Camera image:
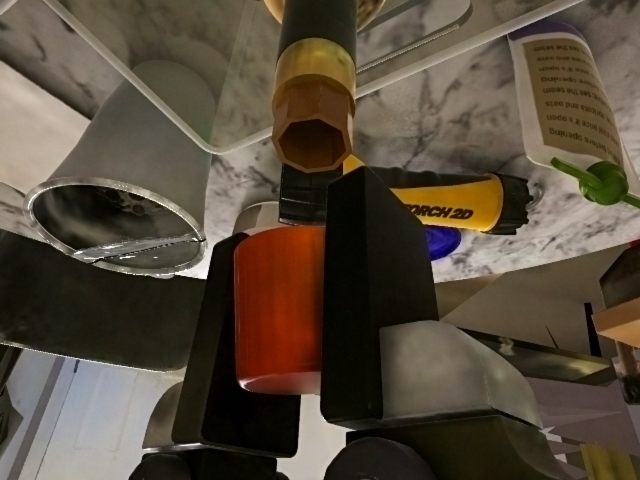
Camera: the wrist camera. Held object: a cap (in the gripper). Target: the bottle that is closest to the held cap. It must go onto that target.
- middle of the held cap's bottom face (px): (302, 256)
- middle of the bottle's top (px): (312, 145)
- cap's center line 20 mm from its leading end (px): (303, 375)
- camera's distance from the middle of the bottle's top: 9.8 cm
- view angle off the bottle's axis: 44°
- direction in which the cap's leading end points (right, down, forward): [-0.03, -0.89, 0.46]
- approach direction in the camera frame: [0.04, -0.83, 0.55]
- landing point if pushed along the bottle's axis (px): (312, 125)
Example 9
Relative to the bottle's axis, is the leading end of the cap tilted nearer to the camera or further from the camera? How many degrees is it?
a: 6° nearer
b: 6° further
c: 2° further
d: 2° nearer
a
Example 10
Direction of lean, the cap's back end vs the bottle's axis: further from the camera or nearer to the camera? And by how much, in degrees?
further, 6°
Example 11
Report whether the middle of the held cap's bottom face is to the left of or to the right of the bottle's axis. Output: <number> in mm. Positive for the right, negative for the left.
-0.4
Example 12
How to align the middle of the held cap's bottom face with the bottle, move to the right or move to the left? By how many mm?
right, 0.4 mm
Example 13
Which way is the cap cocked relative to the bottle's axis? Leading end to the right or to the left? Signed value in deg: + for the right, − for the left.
-5
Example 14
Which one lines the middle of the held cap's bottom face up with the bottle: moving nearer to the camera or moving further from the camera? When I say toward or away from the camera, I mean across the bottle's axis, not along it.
further
